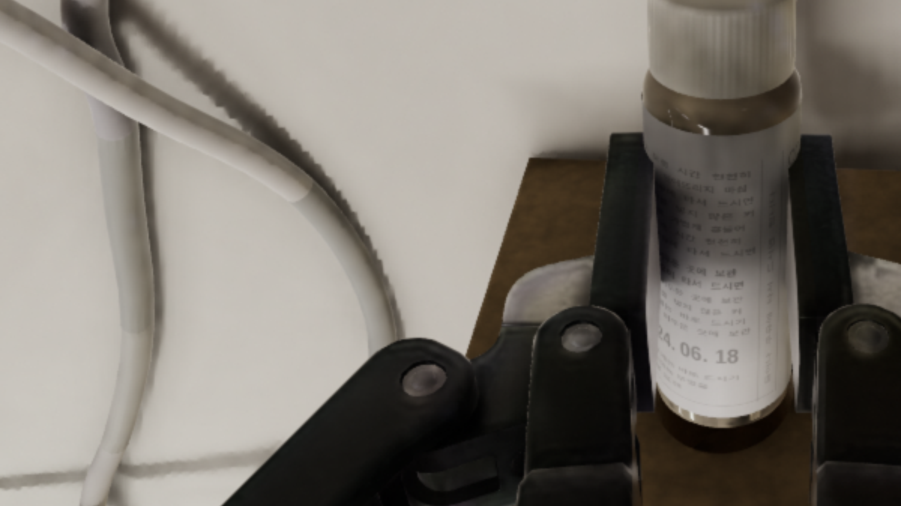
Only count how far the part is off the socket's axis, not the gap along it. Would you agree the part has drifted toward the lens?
Yes
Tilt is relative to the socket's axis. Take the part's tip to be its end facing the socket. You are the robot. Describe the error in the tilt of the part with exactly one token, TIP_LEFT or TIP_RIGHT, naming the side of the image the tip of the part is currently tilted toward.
TIP_LEFT
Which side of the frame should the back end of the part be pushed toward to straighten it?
Left
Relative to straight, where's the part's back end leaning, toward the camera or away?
It's leaning away from the camera.
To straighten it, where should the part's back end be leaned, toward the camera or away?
It should be leaned toward the camera.
